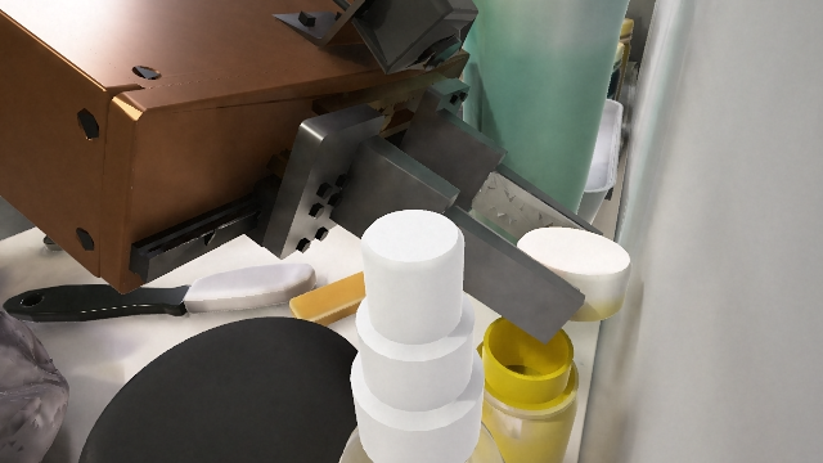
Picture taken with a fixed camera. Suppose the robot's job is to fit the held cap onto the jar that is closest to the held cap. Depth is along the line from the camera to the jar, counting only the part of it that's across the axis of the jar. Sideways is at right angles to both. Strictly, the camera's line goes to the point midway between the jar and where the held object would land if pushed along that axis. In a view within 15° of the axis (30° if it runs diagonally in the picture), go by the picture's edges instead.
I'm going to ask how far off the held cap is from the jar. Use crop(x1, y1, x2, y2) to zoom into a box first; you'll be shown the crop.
crop(400, 170, 660, 430)
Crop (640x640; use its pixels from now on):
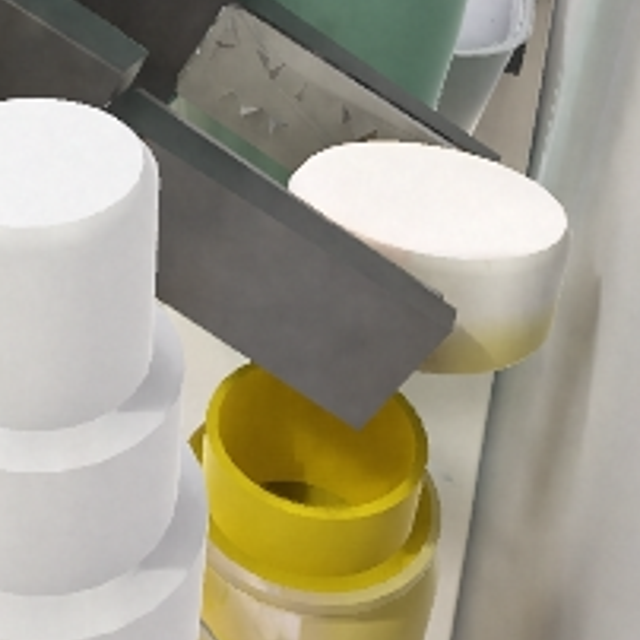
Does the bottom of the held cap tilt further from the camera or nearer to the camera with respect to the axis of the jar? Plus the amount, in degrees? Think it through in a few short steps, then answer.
If it were straight, the held cap would be seen about 50° from end-on
It's seen about 60° from end-on
Its top leans 60 - 50 = 10° further from the camera, so its bottom points nearer to the camera
Final answer: 10 degrees nearer
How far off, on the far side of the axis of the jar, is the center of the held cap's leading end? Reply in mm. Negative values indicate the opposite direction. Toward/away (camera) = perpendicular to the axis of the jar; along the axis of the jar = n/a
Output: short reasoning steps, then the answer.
Bottom at (407, 299), jar at (315, 429)
Gap along the axis ≈ 13.2 mm
Pushed straight on, it lands at (390, 379)
Its miss has a component of 65.5 px further from the camera
Scale that way ≈ 5.86 px/mm
Offset = 65.5 / 5.86 = 11.2 mm
Final answer: +11.2
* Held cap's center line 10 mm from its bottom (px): (422, 225)
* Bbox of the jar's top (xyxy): [205, 353, 428, 518]
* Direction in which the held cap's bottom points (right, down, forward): [-0.04, 0.91, 0.42]
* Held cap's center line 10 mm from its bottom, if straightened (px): (420, 232)
